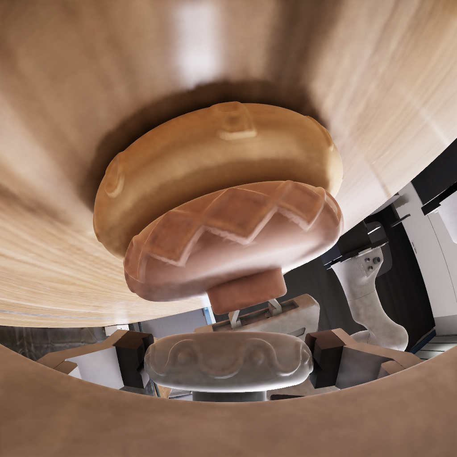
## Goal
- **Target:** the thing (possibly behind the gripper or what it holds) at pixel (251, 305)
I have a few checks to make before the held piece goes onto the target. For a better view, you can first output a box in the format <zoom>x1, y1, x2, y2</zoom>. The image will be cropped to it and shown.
<zoom>100, 210, 340, 450</zoom>
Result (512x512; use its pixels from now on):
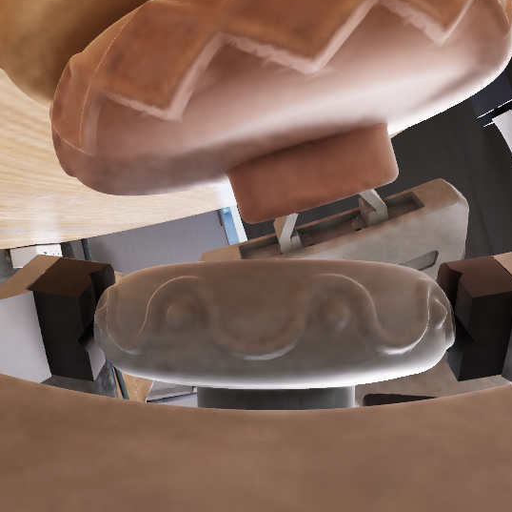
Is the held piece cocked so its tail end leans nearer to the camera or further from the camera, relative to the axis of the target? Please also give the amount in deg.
20 deg nearer
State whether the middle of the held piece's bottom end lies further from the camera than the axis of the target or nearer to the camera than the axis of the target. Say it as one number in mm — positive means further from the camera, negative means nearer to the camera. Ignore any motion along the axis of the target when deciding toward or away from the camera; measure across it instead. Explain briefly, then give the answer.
Leading end at [274, 289], target at [323, 204]
Gap along the axis ≈ 13.0 mm
Pushed straight on, it lands at [255, 222]
Its miss has a component of 0.7 px further from the camera
Scale that way ≈ 0.06 px/mm
Offset = 0.7 / 0.06 = 11.7 mm
Answer: 11.7
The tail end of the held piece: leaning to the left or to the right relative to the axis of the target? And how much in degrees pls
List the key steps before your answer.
Leading end at [274, 289]
20 mm back along its center line: [275, 397]
If it were straight, that would be at [304, 386]
The difference has a component of 27.2 px to the left
At about 5.68 px/mm, that's 27.2 / 5.68 = 4.8 mm
Its tail end leans asin(4.8 / 20) = 14° that way, so its leading end points to the right
Answer: 14 deg left
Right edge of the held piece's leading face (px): [427, 277]
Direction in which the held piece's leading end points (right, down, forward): [-0.01, -0.77, 0.64]
